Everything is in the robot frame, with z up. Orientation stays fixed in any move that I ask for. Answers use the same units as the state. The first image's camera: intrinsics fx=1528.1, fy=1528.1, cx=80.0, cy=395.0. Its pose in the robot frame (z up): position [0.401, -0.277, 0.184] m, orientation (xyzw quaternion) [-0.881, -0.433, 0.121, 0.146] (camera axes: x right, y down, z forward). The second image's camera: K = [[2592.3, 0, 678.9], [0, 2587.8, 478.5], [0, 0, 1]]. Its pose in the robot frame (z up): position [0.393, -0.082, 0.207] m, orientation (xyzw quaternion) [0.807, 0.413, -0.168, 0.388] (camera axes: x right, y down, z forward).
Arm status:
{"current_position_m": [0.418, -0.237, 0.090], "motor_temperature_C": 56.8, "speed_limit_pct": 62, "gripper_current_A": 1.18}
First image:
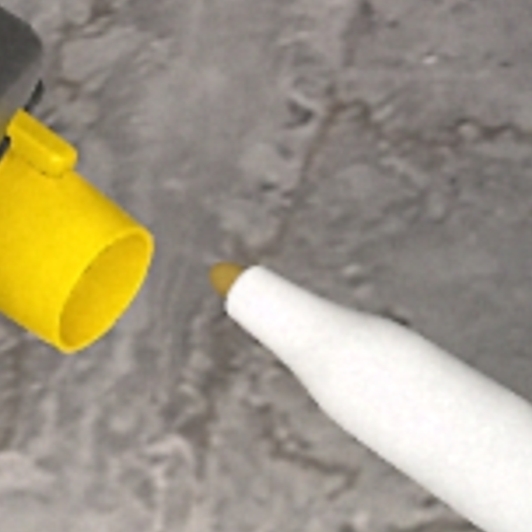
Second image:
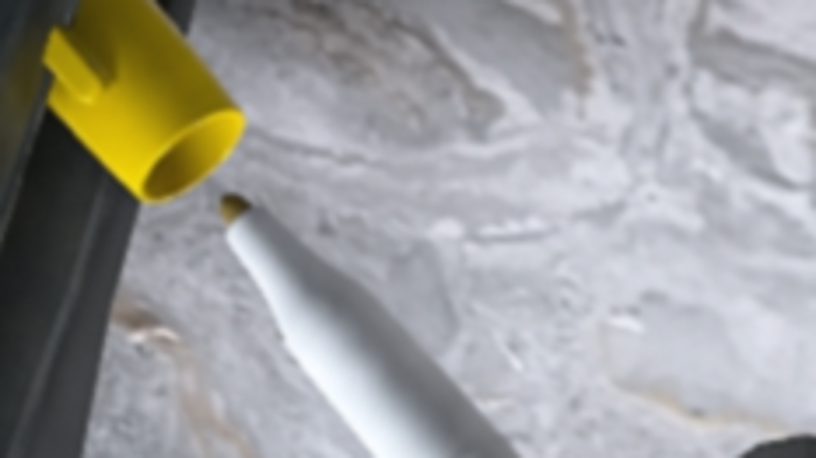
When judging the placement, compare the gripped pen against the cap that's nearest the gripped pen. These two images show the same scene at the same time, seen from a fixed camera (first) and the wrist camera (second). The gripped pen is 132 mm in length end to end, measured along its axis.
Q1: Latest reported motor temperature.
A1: 56.8 C
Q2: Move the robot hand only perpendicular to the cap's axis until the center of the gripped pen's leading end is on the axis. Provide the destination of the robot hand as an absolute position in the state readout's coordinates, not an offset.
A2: [0.419, -0.242, 0.086]
